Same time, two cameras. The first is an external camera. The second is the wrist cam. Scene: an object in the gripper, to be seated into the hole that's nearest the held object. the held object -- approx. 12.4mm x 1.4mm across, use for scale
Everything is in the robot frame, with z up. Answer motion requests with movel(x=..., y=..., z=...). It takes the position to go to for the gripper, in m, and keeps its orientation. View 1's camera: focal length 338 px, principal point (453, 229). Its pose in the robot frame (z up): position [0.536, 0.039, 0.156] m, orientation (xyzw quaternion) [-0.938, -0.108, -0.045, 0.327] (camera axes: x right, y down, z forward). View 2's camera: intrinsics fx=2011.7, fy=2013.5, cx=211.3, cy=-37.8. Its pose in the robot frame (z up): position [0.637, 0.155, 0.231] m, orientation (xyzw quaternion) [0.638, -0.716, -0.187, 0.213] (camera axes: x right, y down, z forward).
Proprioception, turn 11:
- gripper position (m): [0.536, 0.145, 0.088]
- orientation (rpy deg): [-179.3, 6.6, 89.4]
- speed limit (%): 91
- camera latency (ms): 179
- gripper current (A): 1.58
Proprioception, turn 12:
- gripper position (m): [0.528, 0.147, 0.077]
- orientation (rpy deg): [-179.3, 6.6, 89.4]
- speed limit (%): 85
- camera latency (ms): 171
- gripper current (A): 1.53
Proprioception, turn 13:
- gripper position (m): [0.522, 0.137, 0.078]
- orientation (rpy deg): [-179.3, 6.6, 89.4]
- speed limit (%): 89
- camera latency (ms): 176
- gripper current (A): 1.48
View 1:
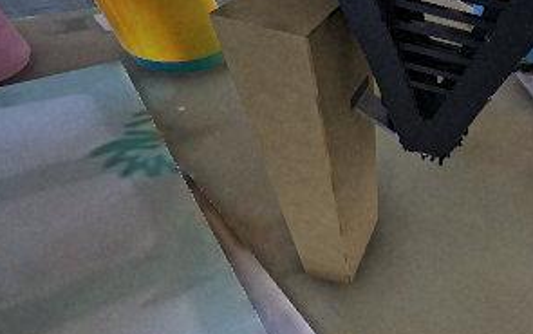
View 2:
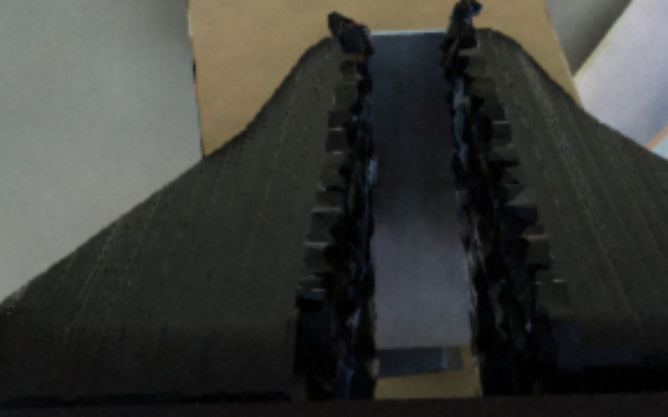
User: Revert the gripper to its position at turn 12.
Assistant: movel(x=0.528, y=0.147, z=0.077)

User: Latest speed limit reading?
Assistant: 89%
